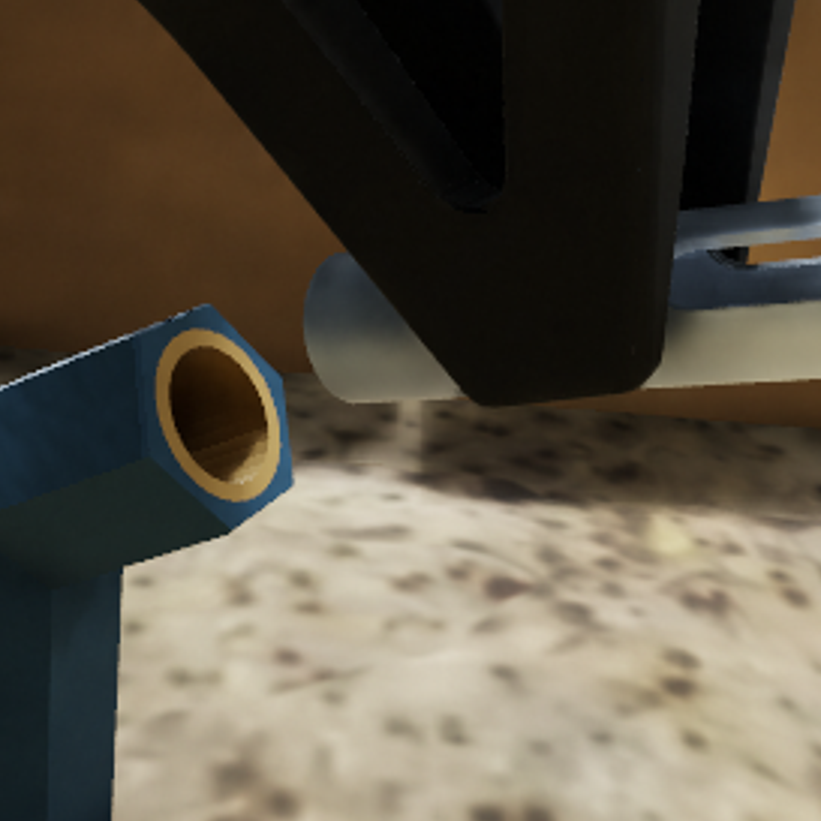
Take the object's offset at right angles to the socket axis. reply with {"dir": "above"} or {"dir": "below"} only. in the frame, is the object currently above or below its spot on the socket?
{"dir": "above"}

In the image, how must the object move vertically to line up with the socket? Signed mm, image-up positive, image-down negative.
-3 mm

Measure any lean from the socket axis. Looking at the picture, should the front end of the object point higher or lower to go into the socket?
lower

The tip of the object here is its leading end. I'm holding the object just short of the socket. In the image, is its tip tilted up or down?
Up

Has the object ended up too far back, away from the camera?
No

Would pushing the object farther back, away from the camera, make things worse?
No

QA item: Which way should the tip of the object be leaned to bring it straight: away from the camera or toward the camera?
The tip should be leaned 8° toward the camera.

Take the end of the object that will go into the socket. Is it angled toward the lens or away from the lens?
Away from the lens
